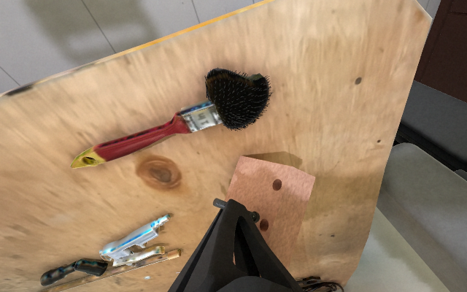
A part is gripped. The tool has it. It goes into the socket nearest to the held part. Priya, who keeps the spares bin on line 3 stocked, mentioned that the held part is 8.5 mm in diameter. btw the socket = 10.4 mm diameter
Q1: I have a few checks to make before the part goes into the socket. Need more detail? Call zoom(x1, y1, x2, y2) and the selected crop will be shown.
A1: zoom(210, 170, 310, 270)
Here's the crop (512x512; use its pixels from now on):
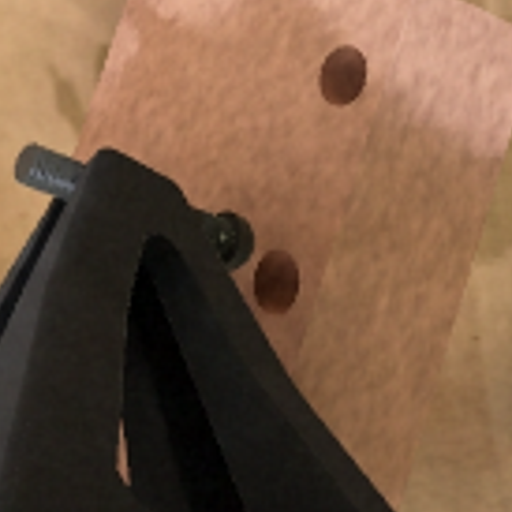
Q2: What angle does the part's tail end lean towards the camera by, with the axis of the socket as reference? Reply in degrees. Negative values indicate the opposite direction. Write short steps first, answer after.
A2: Leading end at (240, 246)
30 mm back along its center line: (87, 186)
If it were straight, that would be at (85, 210)
The difference has a component of 3.5 px further from the camera
At about 4.01 px/mm, that's 3.5 / 4.01 = 0.9 mm
Its tail end leans asin(0.9 / 30) = 2° that way, so its leading end points nearer to the camera
=> -2
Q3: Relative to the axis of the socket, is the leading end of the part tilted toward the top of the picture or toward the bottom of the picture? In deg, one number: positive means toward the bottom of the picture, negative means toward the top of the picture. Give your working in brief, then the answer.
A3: Leading end at (240, 246)
30 mm back along its center line: (87, 186)
If it were straight, that would be at (85, 210)
The difference has a component of 24.3 px toward the top of the picture
At about 7.42 px/mm, that's 24.3 / 7.42 = 3.3 mm
Its tail end leans asin(3.3 / 30) = 6° that way, so its leading end points toward the bottom of the picture
=> 6
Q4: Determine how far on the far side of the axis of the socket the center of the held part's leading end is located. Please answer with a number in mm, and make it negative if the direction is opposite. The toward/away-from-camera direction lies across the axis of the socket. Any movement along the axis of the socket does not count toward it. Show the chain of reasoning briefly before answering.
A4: Leading end at (240, 246), socket at (275, 281)
Gap along the axis ≈ 12.2 mm
Pushed straight in, it lands at (295, 258)
Its miss has a component of 16.1 px nearer to the camera
Scale that way ≈ 4.5 px/mm
Offset = 16.1 / 4.5 = 3.6 mm
=> -3.6
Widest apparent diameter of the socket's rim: 68 px
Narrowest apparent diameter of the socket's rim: 46 px
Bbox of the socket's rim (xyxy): [253, 248, 299, 316]
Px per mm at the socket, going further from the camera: 4.4
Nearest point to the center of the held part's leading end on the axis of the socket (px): (220, 270)
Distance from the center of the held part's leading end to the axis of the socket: 5.5 mm
